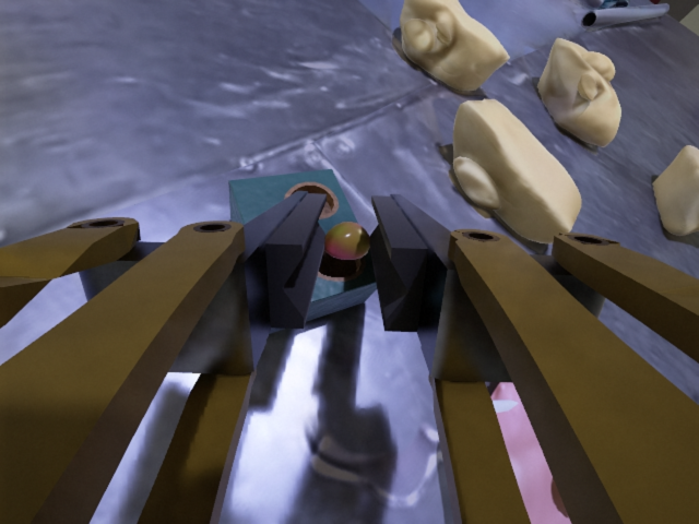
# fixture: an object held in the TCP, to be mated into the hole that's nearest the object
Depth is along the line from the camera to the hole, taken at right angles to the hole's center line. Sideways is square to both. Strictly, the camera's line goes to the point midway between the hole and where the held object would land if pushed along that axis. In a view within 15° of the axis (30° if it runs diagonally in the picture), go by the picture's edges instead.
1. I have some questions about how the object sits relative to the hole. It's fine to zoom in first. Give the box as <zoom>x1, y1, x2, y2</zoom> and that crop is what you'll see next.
<zoom>290, 190, 400, 300</zoom>
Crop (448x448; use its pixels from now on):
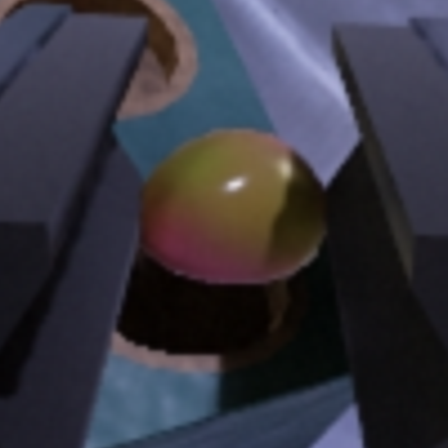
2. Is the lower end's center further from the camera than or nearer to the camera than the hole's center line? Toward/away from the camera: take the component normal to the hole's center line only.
Further
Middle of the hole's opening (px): x=192, y=284
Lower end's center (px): x=225, y=224
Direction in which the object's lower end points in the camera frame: [-0.28, 0.46, 0.84]
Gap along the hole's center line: 9.1 mm
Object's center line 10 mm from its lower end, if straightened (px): x=255, y=173
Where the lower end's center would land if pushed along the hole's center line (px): x=202, y=265
